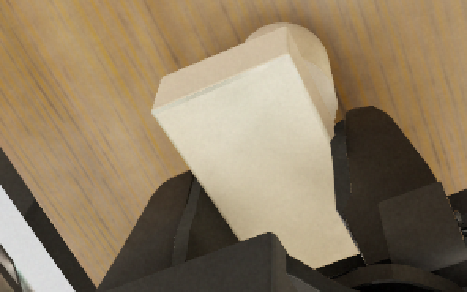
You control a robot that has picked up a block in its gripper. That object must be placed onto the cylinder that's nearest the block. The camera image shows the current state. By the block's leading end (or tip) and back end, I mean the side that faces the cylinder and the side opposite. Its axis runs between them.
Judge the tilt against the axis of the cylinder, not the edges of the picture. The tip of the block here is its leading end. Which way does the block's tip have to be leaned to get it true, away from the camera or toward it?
Away
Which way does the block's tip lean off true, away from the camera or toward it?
Toward
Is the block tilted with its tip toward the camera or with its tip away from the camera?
It's tilted 5.4° with its tip toward the camera.
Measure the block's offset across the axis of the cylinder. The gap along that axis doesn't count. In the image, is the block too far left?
Yes
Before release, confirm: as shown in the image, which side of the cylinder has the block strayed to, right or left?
Left
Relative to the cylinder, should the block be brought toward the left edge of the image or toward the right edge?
It should be brought toward the right edge.
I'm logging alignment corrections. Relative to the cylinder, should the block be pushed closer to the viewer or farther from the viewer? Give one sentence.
It should be pushed closer to the viewer.
